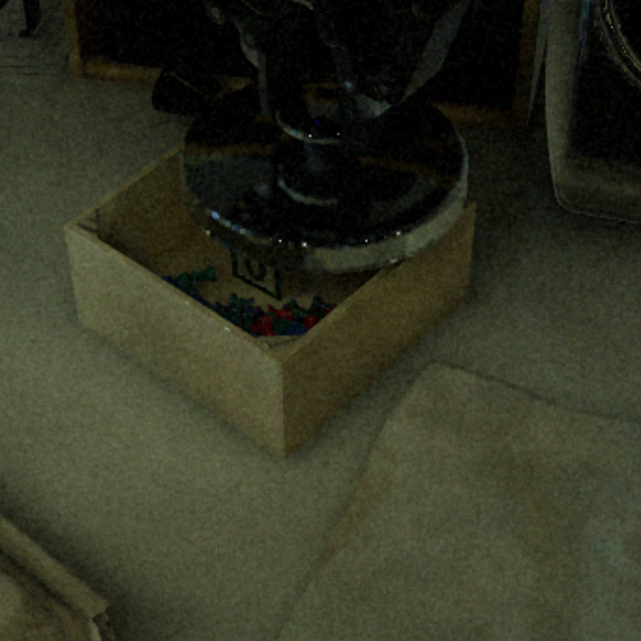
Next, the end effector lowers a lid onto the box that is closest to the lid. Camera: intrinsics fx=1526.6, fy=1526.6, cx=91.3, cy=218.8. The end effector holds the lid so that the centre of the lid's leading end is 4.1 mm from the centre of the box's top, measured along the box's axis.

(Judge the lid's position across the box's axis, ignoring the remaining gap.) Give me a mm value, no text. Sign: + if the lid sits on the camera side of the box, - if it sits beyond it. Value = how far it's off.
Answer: -16.5

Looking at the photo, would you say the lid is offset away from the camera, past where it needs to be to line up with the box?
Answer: Yes

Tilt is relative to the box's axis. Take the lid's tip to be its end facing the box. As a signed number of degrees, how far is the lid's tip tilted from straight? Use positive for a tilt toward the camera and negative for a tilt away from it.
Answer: +2.9°

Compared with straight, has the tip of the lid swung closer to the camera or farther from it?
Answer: closer

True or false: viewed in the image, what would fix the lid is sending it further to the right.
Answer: False

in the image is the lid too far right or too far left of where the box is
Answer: too far right

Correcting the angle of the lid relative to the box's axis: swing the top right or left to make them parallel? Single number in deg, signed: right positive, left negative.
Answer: -1.4
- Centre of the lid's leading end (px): (321, 180)
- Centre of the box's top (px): (268, 211)
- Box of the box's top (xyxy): [62, 86, 477, 365]
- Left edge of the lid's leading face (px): (180, 179)
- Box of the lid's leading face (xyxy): [180, 98, 466, 274]
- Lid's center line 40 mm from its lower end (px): (324, 108)
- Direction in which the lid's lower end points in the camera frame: [0.07, 0.77, 0.63]
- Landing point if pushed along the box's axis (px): (321, 186)
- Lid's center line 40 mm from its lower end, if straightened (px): (321, 111)
